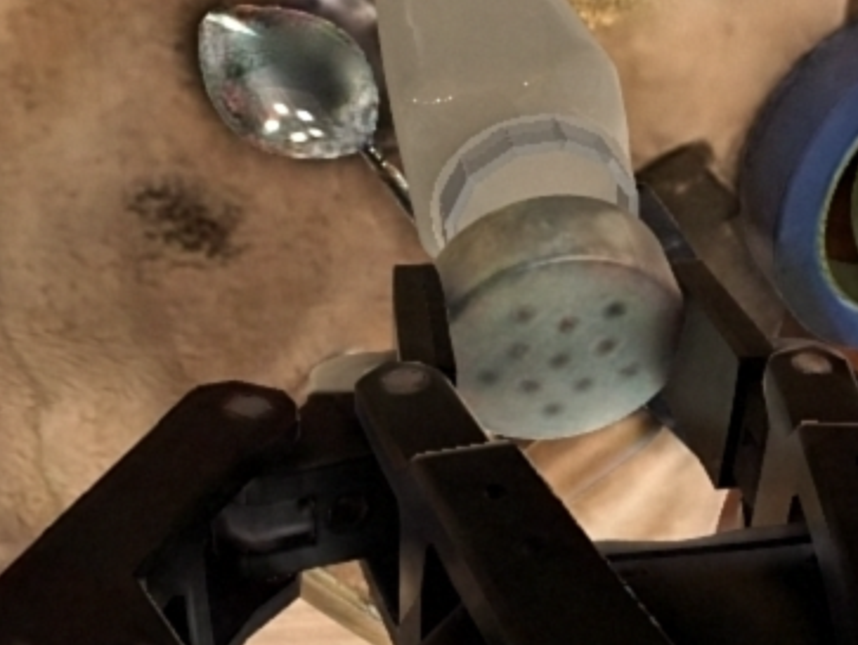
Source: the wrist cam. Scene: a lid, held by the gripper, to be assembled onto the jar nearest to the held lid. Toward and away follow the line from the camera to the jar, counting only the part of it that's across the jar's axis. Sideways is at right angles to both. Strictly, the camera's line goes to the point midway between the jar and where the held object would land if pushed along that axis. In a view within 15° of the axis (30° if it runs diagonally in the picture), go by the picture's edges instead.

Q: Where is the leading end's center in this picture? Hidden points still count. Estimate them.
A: (544, 291)
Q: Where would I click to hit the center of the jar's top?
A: (544, 230)
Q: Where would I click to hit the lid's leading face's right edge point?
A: (662, 251)
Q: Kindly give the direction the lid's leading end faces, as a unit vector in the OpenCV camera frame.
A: [-0.05, -0.53, 0.85]
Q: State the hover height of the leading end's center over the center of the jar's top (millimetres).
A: 14 mm
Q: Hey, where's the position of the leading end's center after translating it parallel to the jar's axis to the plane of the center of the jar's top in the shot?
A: (528, 245)
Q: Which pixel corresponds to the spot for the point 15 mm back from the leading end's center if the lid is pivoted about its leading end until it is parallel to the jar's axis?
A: (563, 346)
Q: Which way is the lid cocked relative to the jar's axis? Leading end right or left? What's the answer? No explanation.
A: Right
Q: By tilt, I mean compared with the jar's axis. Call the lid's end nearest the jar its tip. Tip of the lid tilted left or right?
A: Right
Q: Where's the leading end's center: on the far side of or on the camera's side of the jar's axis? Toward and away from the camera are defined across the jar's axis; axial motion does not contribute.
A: Far side
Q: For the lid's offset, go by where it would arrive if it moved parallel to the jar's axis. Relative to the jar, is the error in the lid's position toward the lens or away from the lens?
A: Away from the lens
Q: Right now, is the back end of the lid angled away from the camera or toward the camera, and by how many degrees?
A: Away from the camera, 4 degrees
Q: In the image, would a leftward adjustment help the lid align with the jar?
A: No
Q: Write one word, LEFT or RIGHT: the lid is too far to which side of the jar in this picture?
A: LEFT
